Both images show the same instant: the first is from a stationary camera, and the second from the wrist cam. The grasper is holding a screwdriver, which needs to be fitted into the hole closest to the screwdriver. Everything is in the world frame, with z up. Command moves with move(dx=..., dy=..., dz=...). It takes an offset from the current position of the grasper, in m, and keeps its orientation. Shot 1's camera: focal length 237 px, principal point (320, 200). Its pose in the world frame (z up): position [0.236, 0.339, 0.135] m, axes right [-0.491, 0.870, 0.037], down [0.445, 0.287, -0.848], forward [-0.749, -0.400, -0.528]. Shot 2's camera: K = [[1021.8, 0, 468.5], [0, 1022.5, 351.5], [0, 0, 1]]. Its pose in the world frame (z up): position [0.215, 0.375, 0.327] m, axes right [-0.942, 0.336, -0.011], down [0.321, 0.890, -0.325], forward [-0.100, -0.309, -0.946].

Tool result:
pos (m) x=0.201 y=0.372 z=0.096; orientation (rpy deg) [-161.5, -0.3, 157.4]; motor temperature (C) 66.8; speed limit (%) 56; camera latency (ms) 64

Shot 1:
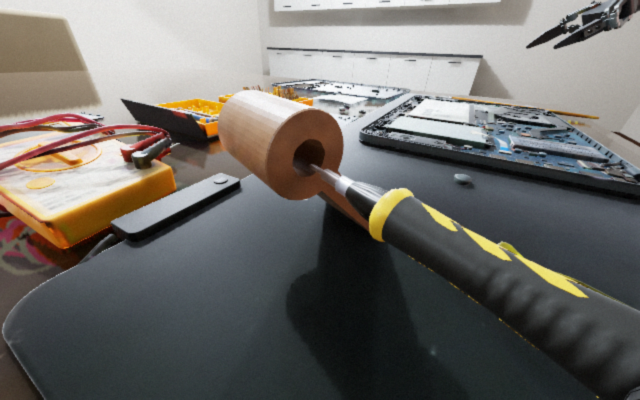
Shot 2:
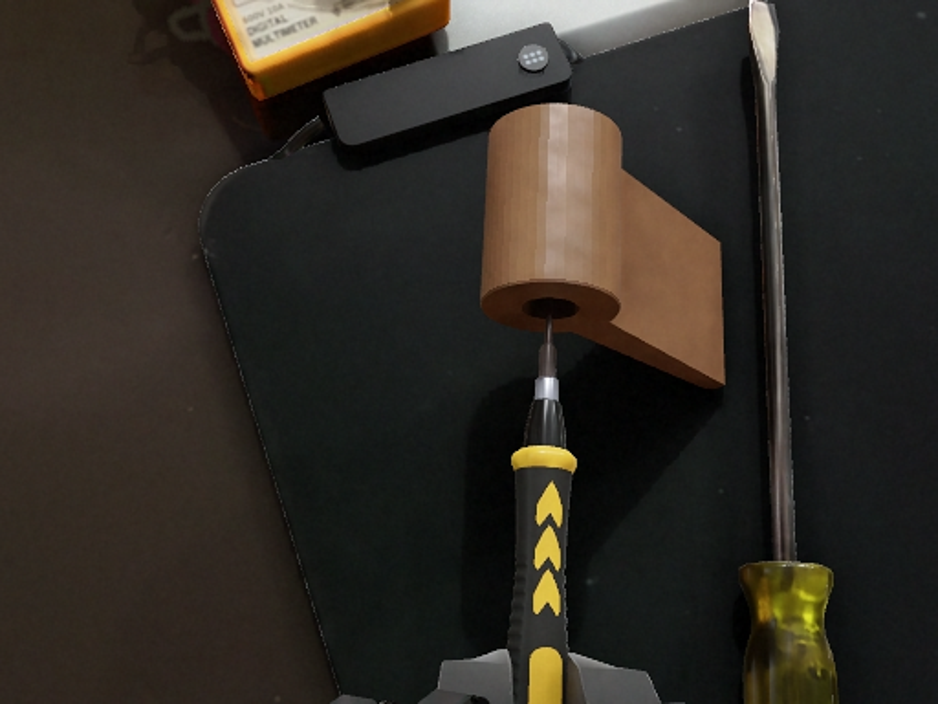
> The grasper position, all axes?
x=0.201 y=0.372 z=0.096
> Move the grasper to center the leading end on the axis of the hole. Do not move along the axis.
move(dx=0.000, dy=0.000, dz=0.002)
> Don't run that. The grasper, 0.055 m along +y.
move(dx=0.000, dy=0.055, dz=0.000)
